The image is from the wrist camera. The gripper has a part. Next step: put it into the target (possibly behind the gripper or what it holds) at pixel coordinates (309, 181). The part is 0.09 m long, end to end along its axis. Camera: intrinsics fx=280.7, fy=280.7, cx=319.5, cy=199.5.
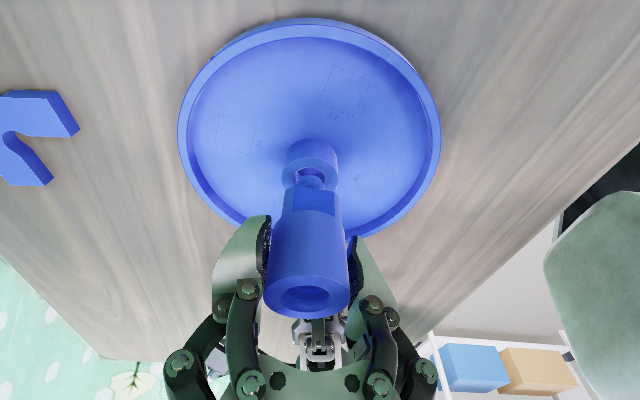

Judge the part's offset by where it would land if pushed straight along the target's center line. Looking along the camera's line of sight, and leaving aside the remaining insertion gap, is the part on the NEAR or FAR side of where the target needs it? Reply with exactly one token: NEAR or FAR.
NEAR
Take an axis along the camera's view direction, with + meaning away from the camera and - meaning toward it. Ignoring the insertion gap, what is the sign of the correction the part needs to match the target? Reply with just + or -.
+
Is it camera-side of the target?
Yes.
